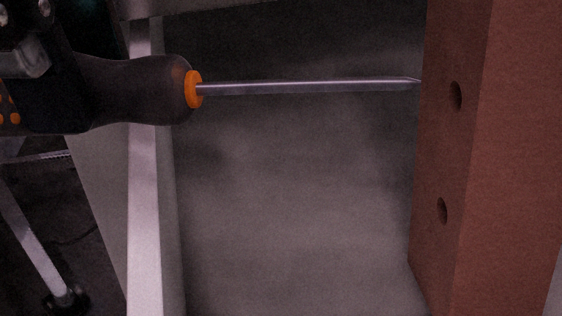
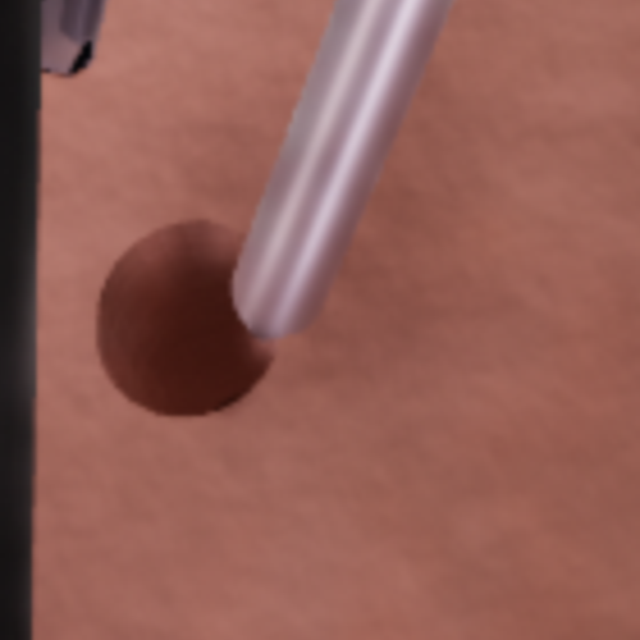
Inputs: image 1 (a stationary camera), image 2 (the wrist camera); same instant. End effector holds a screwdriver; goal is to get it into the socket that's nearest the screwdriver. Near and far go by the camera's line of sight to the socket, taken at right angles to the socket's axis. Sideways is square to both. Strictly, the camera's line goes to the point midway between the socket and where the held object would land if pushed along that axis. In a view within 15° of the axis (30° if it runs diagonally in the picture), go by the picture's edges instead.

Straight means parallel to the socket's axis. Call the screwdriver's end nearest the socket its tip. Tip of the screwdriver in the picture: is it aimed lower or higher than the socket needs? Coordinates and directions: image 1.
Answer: lower
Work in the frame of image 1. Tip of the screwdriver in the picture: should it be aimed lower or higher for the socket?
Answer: higher
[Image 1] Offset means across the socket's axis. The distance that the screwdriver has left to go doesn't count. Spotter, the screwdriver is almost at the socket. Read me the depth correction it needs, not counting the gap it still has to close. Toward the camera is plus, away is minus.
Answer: +2.7 mm
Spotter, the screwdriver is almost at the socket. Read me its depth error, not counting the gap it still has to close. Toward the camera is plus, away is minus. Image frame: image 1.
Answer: -2.7 mm
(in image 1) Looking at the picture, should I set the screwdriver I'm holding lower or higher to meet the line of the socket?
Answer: lower
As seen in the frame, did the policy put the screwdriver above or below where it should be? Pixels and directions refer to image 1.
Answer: Above
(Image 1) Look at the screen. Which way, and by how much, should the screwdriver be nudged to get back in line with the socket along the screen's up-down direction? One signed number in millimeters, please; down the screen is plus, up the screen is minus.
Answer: +5.5 mm
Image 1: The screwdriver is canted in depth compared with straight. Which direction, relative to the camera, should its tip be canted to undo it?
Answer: Away from the camera
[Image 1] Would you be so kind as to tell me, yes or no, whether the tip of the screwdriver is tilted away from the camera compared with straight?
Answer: No
